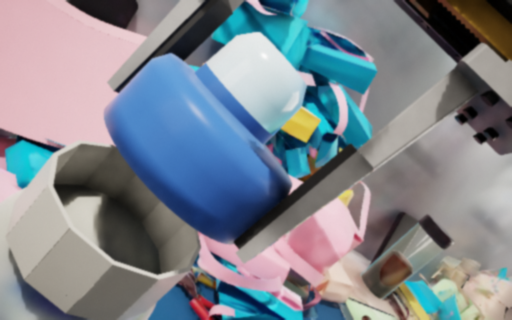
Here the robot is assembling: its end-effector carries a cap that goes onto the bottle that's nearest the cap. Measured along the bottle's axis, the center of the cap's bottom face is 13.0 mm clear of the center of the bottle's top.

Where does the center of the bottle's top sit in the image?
[133, 203]

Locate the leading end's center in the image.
[178, 171]

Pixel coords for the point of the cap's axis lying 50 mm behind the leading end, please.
[292, 65]

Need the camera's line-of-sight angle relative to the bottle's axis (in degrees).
57°

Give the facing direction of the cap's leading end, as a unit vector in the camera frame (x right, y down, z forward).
[-0.73, 0.67, 0.13]

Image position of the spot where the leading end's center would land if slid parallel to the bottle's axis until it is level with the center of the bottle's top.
[153, 197]

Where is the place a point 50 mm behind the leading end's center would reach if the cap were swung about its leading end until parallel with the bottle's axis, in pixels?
[285, 58]

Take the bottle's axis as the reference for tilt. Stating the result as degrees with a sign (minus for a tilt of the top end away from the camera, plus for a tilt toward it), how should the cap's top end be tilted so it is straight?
+10°

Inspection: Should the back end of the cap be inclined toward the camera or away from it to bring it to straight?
The back end should be inclined 10° toward the camera.

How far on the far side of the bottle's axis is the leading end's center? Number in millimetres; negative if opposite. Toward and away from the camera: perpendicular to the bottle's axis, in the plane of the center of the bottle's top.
11

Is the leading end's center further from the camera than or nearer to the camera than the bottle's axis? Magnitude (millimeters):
Further, 11 mm
